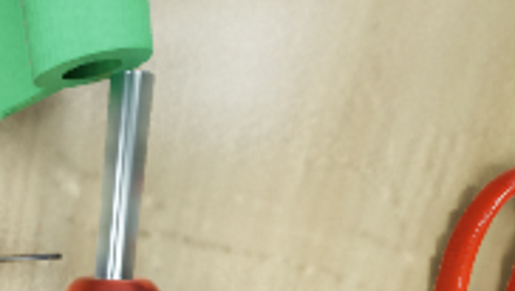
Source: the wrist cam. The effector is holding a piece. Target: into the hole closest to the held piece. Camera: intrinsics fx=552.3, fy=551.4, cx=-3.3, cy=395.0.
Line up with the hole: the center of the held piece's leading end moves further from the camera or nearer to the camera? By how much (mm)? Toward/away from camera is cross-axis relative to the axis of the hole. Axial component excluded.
Hard to tell from this view: somewhere between 7.0 mm nearer and 5.0 mm further. I'd look again from closer, or from another side.

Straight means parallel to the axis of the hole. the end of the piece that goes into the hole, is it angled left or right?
right

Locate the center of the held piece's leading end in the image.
(132,74)

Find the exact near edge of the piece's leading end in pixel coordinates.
(132,69)

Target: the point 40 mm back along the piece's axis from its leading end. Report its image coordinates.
(117,243)

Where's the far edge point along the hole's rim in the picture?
(93,76)

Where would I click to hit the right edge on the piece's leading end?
(155,74)

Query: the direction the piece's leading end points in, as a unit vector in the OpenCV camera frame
[0.02, -0.95, -0.32]

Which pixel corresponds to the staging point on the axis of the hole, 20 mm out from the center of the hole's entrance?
(102,158)

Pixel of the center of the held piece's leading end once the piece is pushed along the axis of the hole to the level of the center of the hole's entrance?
(131,64)

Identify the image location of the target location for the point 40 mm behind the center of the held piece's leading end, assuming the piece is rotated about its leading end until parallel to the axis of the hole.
(149,241)
